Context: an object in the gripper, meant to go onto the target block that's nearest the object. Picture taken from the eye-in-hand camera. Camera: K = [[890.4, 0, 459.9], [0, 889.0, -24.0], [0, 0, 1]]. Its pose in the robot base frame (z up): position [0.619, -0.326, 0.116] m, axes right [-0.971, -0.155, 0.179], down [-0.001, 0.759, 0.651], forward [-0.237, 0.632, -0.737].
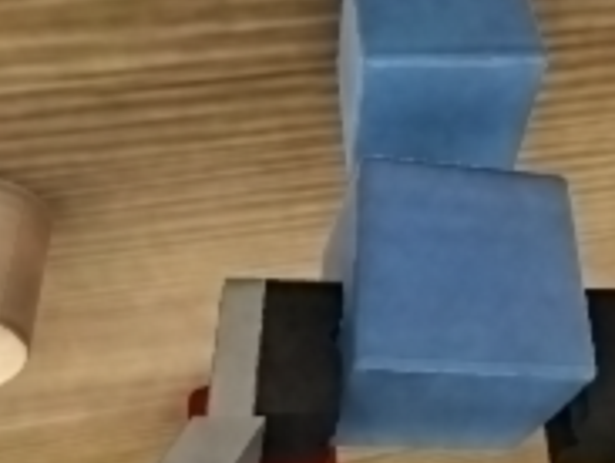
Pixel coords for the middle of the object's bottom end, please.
(440, 212)
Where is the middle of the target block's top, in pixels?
(445, 126)
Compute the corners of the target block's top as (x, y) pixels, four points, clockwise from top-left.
(363, 62), (552, 58), (514, 179), (348, 188)
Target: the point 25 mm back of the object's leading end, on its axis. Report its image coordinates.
(449, 392)
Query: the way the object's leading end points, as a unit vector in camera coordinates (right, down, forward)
[-0.06, -0.72, 0.69]
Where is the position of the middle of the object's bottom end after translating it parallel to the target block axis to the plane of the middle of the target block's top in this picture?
(424, 130)
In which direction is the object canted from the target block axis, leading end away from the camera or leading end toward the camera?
toward
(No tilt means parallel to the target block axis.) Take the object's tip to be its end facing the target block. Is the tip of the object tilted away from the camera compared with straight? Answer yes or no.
no
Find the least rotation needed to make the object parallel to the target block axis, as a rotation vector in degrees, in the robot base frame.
[6, -6, 0]
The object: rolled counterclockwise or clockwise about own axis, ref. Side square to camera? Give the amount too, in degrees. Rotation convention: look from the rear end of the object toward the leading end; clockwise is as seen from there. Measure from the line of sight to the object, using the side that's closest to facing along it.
clockwise, 17.7 degrees
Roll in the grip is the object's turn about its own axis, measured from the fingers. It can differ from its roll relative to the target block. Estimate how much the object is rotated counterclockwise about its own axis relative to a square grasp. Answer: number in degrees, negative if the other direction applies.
-5.5
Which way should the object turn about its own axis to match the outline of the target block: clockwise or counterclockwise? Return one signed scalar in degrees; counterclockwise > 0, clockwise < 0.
+7.5
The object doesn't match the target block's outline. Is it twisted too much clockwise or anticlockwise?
clockwise
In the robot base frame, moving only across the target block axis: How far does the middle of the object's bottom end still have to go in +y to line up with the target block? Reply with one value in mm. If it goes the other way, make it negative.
-0.8
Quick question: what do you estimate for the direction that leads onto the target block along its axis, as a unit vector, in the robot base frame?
[0.00, 0.00, -1.00]
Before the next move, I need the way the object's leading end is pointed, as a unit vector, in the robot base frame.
[-0.10, -0.10, -0.99]
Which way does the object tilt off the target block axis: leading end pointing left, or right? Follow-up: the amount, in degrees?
right, 7.2 degrees
